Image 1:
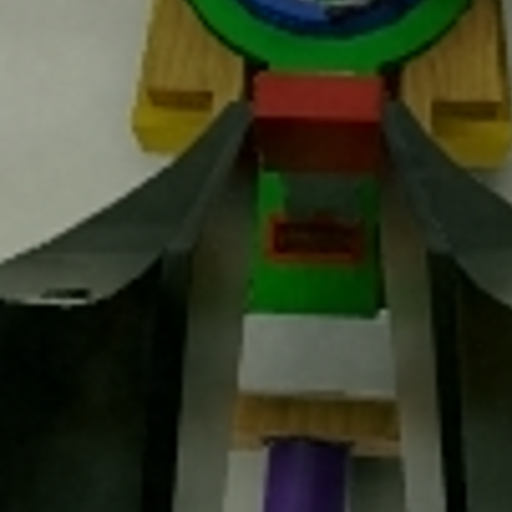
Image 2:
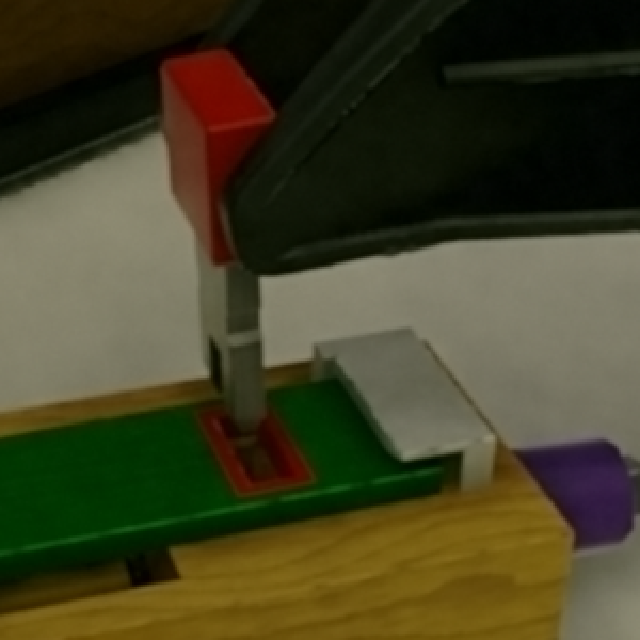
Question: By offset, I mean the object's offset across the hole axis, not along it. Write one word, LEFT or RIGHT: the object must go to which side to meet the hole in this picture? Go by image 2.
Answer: RIGHT
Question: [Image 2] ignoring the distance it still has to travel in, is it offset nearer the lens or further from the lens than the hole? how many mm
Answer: further from the lens, 1 mm
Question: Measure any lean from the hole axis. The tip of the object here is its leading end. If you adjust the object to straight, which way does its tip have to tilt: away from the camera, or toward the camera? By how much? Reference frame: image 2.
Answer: Toward the camera, 2 degrees
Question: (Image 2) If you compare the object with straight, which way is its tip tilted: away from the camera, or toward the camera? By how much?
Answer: Away from the camera, 2 degrees
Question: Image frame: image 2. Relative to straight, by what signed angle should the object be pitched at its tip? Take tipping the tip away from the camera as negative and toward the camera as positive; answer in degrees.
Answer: +2°
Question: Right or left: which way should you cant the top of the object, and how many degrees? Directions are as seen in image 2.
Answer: Right, 2 degrees
